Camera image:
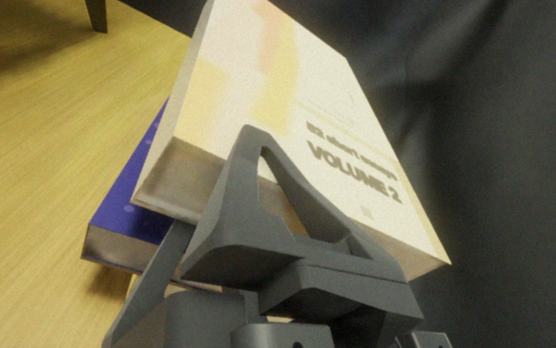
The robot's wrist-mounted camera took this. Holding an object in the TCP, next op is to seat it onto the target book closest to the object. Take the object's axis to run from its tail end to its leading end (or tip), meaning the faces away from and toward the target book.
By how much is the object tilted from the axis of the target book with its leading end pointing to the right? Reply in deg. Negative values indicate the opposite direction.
-9
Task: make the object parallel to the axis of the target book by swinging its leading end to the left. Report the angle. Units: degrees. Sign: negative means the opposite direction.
-9
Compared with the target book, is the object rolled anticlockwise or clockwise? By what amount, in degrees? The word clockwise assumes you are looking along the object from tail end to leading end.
6° anticlockwise
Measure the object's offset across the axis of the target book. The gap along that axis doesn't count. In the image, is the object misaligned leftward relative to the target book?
Yes
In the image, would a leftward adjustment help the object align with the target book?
No
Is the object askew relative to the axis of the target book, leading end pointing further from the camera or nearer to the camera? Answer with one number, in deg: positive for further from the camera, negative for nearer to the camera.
1
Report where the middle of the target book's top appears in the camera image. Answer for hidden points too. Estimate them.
(264, 135)
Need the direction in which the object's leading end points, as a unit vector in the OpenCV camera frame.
[-0.57, 0.62, 0.54]
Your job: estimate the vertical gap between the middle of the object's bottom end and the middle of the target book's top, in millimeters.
22.7
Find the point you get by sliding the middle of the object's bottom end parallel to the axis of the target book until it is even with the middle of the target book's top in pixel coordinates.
(261, 134)
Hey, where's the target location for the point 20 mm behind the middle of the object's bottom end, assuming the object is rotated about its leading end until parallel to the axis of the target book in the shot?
(283, 96)
